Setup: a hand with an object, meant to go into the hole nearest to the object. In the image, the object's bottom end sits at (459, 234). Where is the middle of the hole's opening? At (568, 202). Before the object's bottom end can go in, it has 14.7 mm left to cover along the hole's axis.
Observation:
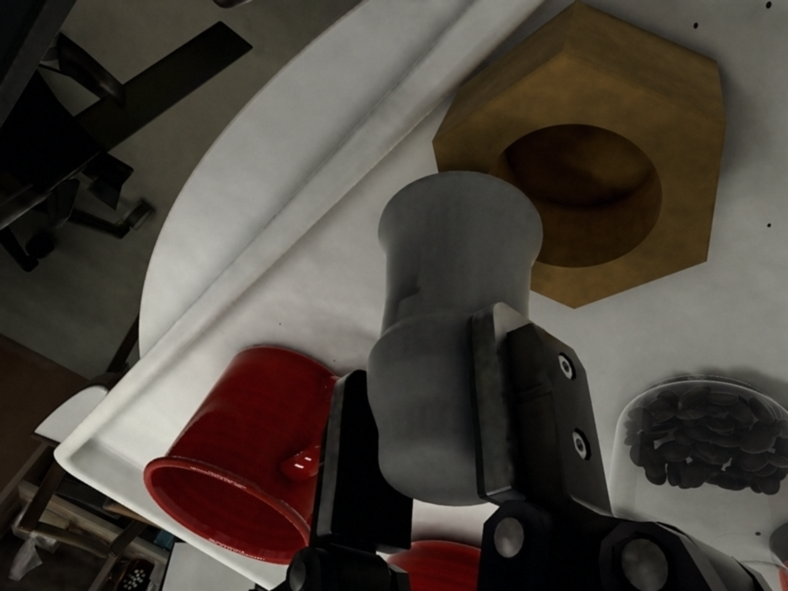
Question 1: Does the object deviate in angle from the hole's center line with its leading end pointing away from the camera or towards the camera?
Towards

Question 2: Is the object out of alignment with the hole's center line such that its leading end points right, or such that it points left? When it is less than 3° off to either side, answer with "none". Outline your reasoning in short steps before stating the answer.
Leading end at (459, 234)
50 mm back along its center line: (452, 392)
If it were straight, that would be at (406, 374)
The difference has a component of 48.1 px right
At about 4.6 px/mm, that's 48.1 / 4.6 = 10.5 mm
Its back end leans asin(10.5 / 50) = 12° that way, so its leading end points left
=> Left

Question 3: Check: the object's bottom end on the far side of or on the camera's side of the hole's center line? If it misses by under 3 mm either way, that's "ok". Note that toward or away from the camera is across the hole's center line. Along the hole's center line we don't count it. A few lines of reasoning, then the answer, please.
Leading end at (459, 234), hole at (568, 202)
Gap along the axis ≈ 14.7 mm
Pushed straight in, it lands at (470, 203)
Its miss has a component of 24.7 px away from the camera
Scale that way ≈ 2.95 px/mm
Offset = 24.7 / 2.95 = 8.4 mm
=> Far side

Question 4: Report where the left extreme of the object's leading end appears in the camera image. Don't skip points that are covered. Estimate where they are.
(378, 225)

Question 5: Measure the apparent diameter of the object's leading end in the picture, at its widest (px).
163

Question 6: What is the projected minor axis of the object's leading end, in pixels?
118

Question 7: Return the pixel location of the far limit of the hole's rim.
(546, 264)

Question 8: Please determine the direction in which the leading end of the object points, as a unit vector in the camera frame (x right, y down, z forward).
[0.10, -0.76, 0.64]

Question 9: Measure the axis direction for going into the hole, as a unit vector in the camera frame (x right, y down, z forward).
[0.30, -0.68, 0.67]

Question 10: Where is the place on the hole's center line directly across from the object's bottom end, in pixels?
(563, 235)
